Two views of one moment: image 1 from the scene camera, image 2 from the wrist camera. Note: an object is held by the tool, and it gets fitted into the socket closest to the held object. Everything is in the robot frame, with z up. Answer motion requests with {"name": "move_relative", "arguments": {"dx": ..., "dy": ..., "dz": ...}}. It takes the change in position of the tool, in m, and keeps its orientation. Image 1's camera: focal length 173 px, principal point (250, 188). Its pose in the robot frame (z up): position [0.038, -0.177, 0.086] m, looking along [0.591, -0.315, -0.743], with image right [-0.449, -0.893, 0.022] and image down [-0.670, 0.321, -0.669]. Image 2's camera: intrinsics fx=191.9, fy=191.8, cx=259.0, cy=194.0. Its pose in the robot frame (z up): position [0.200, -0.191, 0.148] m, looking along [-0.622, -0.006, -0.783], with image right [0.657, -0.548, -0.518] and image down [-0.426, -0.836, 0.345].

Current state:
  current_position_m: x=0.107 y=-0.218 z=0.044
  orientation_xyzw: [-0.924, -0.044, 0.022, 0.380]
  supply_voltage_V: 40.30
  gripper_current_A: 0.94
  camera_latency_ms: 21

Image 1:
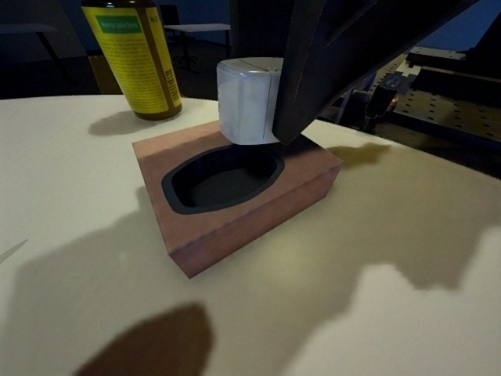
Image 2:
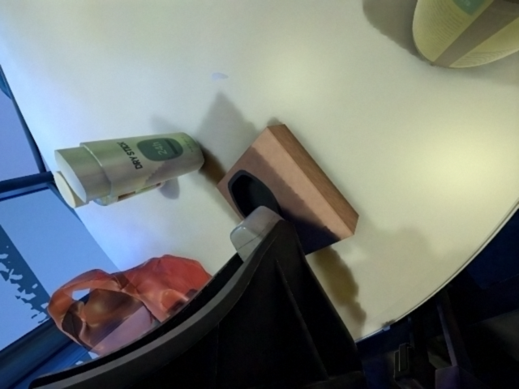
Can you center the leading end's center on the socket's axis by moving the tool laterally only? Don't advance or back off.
{"name": "move_relative", "arguments": {"dx": -0.011, "dy": 0.026, "dz": 0.000}}
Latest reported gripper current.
0.94 A
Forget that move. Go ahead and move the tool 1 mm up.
{"name": "move_relative", "arguments": {"dx": 0.000, "dy": 0.000, "dz": 0.001}}
